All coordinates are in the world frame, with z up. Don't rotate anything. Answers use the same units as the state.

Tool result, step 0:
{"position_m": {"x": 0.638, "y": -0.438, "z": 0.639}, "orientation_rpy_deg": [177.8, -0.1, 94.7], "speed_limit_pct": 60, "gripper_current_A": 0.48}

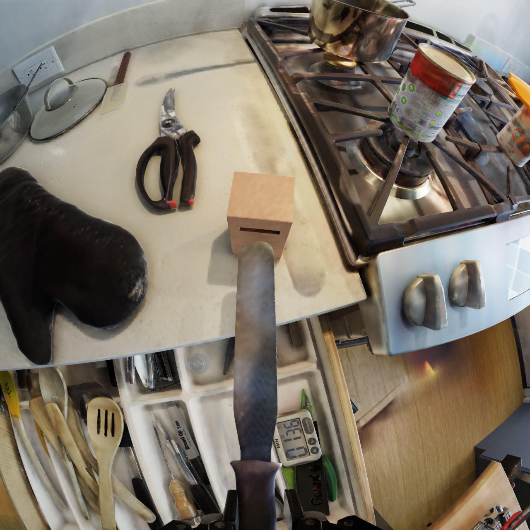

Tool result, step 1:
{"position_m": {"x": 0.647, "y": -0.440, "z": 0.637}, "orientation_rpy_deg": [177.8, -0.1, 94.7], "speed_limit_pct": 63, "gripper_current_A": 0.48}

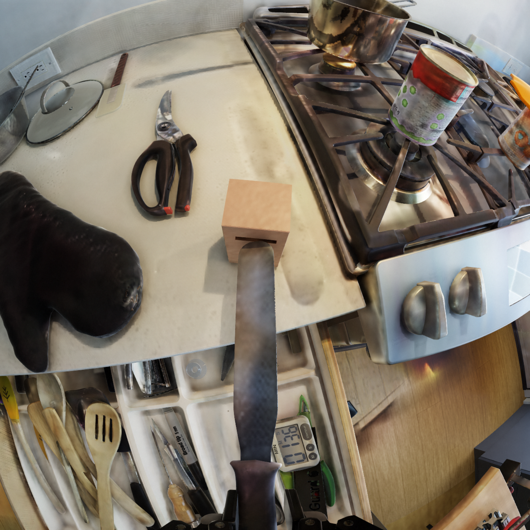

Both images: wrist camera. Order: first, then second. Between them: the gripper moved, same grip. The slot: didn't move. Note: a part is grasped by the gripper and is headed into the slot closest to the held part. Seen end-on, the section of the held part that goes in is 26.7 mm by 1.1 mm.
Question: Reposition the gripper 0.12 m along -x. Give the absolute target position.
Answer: {"x": 0.527, "y": -0.440, "z": 0.637}
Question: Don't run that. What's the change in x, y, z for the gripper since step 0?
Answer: {"x": 0.009, "y": -0.002, "z": -0.002}
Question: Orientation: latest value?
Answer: [177.8, -0.1, 94.7]
